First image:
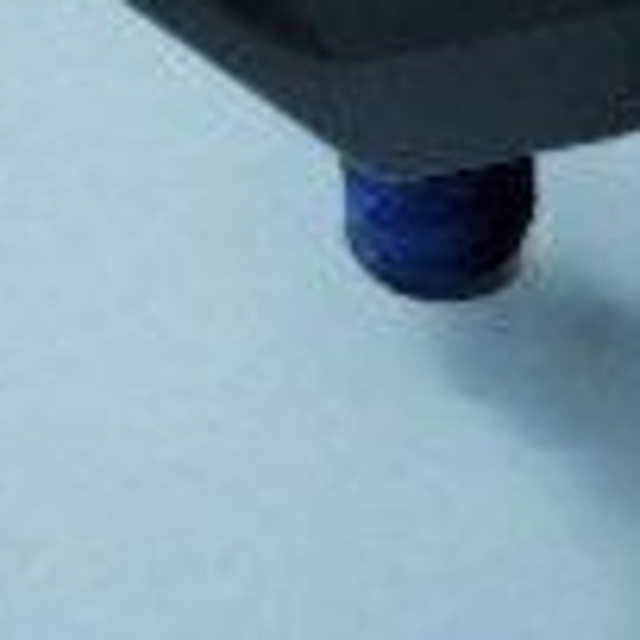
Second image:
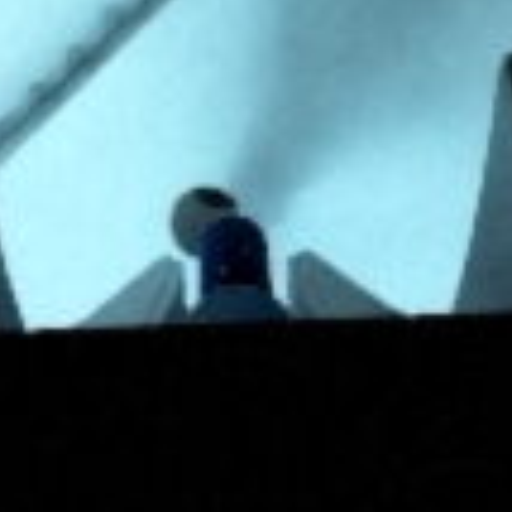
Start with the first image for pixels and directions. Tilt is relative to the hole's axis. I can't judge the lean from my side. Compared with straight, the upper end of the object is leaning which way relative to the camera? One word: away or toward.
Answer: toward

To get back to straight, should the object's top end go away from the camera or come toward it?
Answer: Away

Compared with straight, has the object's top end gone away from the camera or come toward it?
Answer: Toward

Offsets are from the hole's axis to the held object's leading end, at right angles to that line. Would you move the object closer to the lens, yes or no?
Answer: No
